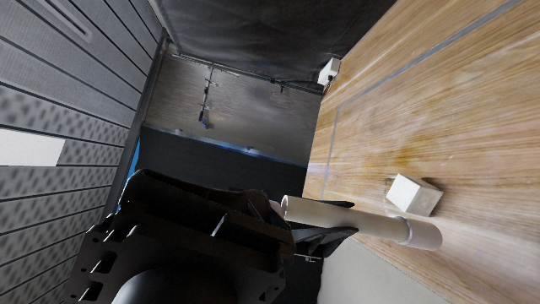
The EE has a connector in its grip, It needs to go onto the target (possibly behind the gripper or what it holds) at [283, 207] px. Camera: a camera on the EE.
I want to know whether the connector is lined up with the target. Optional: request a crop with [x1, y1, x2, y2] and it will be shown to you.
[240, 200, 340, 300]
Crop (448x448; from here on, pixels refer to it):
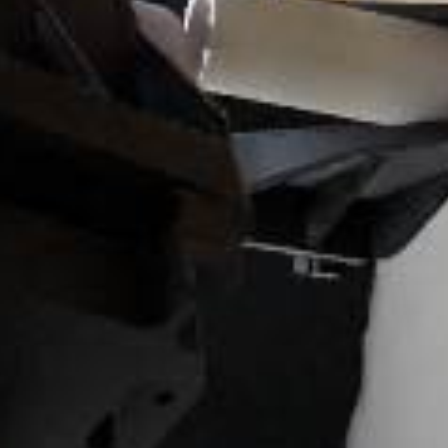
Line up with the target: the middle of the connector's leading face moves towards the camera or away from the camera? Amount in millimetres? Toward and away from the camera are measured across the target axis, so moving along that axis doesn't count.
Unclear from this view: somewhere between 5.0 mm towards and 10.0 mm away. A closer look or another angle would help.
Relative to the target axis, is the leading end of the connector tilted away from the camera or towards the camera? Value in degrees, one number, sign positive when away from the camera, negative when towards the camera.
25
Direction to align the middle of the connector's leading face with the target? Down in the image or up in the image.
Up
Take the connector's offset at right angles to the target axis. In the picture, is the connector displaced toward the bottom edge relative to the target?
Yes
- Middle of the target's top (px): (196, 30)
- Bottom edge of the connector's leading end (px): (135, 151)
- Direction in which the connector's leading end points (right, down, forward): [0.78, 0.34, 0.52]
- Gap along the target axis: 10.3 mm
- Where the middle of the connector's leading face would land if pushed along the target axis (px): (189, 85)
